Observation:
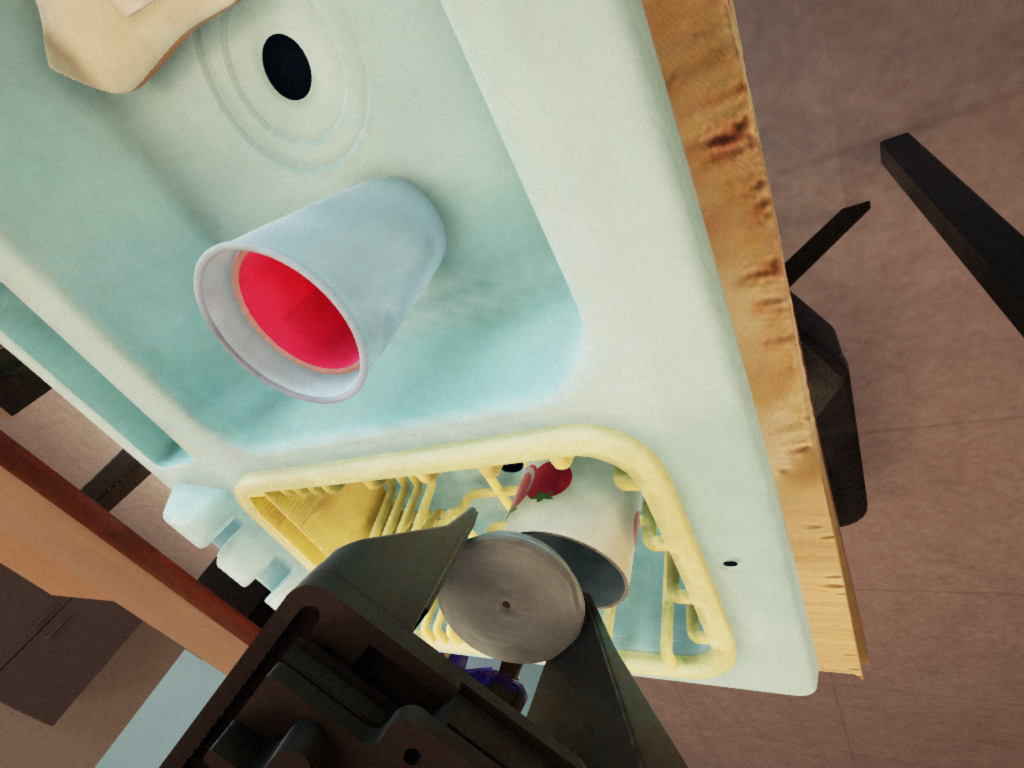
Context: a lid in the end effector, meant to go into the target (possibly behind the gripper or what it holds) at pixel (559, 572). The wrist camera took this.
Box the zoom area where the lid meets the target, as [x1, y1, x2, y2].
[320, 398, 690, 768]
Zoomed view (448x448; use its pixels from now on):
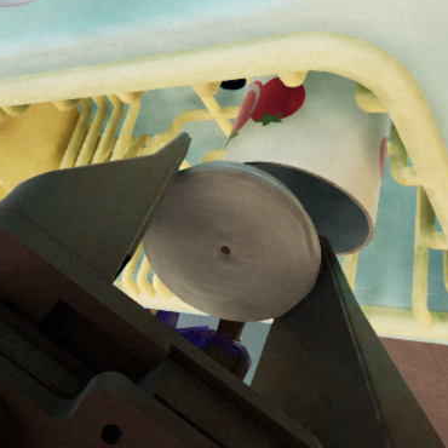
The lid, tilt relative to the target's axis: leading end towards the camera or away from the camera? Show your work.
If it were straight, the lid would be seen about 65° from end-on
It's seen about 42° from end-on
Its back end leans 65 - 42 = 23° towards the camera, so its leading end points away from the camera
Answer: Away
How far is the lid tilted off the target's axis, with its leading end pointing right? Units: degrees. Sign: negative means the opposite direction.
0
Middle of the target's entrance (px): (290, 211)
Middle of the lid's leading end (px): (233, 229)
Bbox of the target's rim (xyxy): [217, 163, 368, 253]
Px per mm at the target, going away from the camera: 1.9
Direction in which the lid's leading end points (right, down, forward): [0.23, -0.29, 0.93]
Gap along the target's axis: 10.5 mm
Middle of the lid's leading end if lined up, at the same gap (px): (281, 247)
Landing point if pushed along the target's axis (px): (244, 193)
